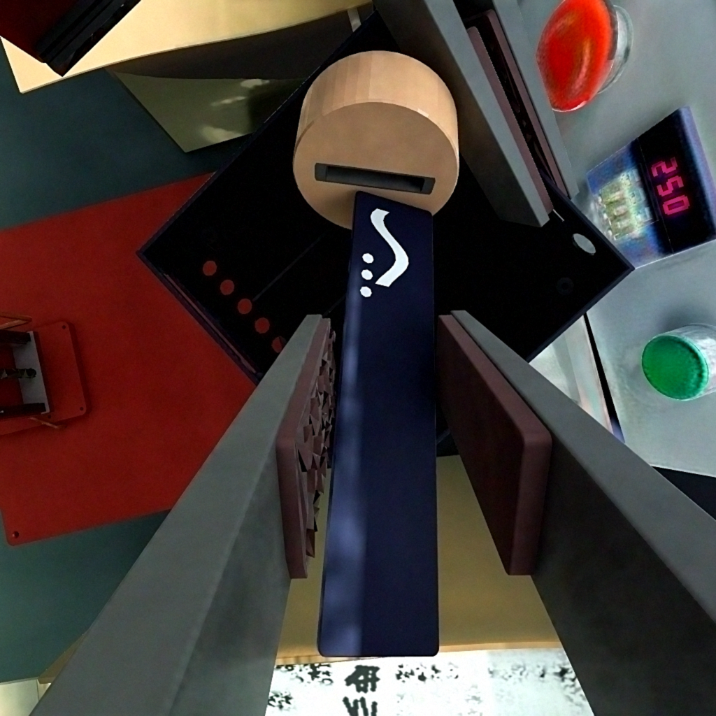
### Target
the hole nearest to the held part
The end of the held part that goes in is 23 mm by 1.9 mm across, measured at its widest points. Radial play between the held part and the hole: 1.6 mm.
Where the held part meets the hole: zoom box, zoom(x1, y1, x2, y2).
zoom(160, 60, 570, 470)
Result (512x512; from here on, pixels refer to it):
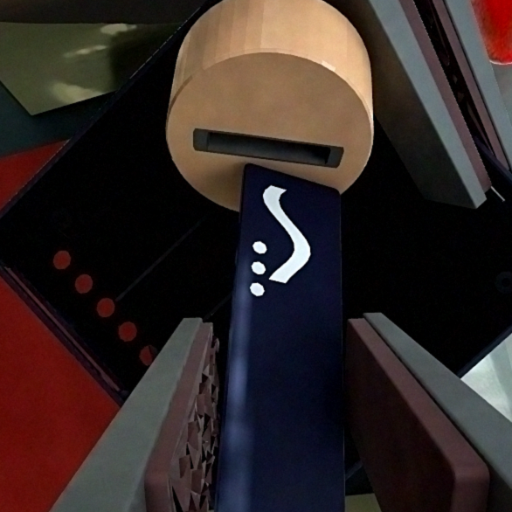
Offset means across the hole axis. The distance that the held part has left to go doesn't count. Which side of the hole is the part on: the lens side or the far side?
the far side
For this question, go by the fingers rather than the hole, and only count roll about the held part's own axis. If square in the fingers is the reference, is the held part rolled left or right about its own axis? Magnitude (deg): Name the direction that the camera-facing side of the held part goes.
20 degrees right
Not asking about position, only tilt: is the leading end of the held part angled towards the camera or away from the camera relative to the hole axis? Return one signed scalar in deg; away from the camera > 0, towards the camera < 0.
1
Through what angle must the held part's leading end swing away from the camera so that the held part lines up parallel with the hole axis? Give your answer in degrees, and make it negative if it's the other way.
-1
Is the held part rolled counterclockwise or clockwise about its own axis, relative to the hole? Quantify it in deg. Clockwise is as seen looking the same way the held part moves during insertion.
13 degrees clockwise
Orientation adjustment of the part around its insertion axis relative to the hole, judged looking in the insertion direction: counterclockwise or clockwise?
counterclockwise
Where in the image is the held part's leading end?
[292, 177]
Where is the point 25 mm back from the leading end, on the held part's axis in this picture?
[289, 270]
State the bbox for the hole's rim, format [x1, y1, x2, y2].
[206, 131, 331, 165]
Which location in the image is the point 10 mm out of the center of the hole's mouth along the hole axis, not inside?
[265, 185]
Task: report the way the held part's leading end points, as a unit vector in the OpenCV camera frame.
[0.06, -0.91, 0.41]
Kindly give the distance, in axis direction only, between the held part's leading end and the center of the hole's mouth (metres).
0.0002
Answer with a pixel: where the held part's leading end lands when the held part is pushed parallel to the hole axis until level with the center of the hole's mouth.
[292, 177]
